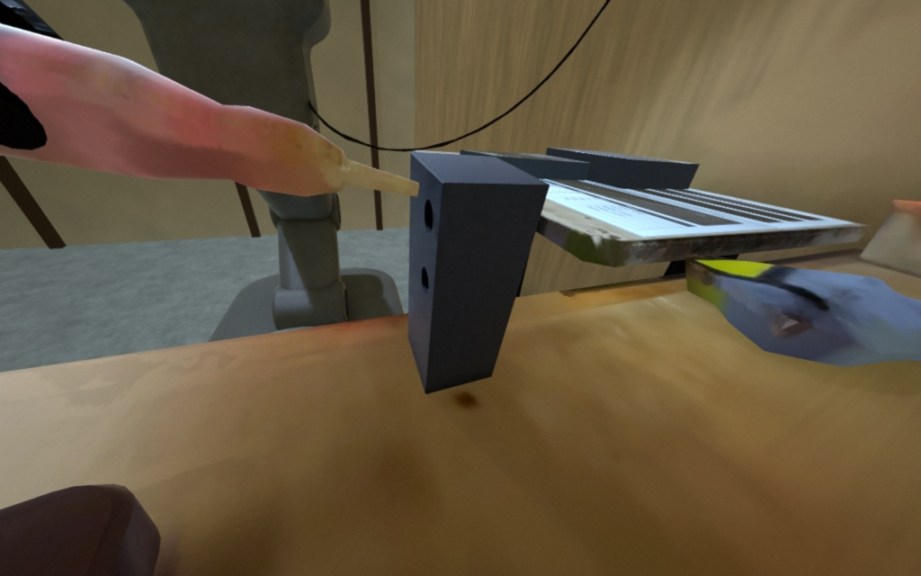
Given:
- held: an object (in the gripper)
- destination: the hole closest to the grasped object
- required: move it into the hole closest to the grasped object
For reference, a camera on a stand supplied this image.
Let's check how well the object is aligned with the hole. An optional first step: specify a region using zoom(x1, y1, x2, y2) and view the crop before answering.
zoom(280, 100, 460, 280)
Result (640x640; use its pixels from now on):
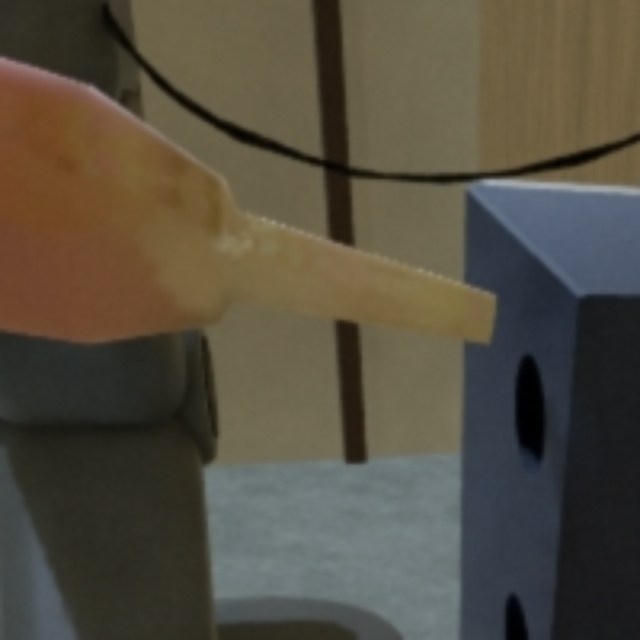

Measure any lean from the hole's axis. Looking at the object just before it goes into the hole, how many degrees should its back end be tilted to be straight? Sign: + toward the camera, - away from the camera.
+11°

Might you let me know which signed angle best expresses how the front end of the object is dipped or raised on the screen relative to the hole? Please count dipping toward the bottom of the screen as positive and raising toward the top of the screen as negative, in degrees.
+12°

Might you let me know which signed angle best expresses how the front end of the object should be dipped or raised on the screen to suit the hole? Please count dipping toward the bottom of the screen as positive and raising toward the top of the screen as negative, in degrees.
-12°

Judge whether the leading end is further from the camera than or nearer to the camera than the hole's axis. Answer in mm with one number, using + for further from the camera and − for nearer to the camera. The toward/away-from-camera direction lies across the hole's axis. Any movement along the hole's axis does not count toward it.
-1.9

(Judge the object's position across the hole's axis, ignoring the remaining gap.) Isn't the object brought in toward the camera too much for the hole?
Yes
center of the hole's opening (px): (529, 415)
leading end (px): (493, 319)
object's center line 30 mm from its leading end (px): (49, 224)
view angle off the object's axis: 87°
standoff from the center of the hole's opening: 3.0 mm
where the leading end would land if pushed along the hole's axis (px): (532, 319)
